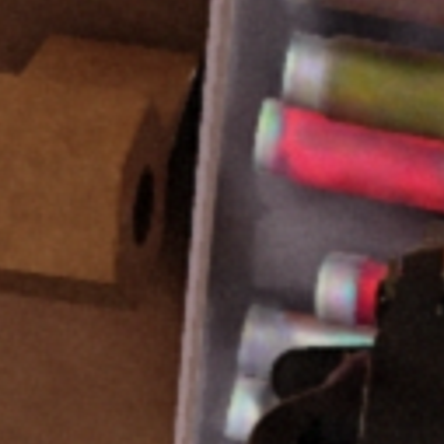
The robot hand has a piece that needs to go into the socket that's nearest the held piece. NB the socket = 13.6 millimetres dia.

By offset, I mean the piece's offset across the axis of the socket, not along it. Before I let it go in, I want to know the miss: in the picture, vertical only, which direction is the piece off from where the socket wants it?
Down
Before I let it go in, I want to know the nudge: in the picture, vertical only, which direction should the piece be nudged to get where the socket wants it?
Up
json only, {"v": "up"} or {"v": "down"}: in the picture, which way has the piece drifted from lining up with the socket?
{"v": "down"}
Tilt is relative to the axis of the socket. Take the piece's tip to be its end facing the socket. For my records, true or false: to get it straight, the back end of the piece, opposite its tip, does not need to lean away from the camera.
False
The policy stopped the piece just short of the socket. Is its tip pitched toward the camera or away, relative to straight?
Its tip is pitched away from the camera.
